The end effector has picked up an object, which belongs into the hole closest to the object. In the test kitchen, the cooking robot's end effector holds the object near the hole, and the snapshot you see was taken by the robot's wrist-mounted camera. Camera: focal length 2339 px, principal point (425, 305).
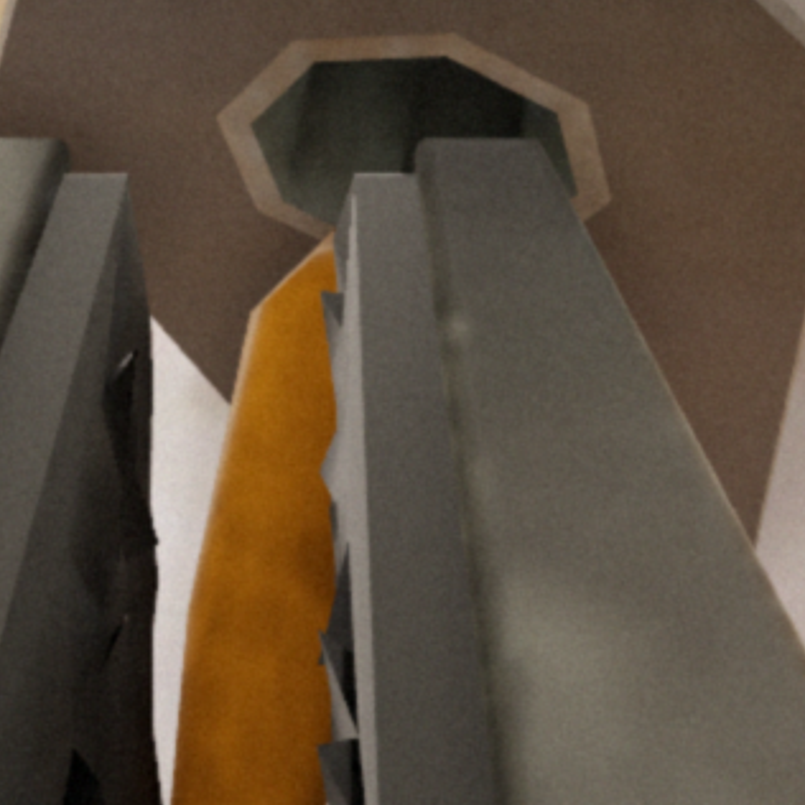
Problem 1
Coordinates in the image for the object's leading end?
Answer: (351, 213)

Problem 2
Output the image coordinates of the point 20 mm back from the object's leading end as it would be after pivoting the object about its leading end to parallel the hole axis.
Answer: (268, 684)

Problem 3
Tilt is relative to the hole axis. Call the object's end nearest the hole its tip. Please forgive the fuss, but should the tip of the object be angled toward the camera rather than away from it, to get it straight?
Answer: No

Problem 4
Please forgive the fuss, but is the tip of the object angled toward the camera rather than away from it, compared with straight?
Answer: Yes

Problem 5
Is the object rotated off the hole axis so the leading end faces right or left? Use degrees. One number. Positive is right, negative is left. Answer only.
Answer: 0.1

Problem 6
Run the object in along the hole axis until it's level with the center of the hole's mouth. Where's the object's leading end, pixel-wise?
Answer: (352, 204)

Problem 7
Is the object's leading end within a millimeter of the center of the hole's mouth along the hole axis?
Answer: Yes

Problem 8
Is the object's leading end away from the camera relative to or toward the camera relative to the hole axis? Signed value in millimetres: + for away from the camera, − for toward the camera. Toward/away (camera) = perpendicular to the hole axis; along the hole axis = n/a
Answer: 4

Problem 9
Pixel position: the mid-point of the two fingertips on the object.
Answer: (245, 512)

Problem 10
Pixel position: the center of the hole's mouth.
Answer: (415, 159)

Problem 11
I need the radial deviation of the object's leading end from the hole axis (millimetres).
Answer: 4 mm
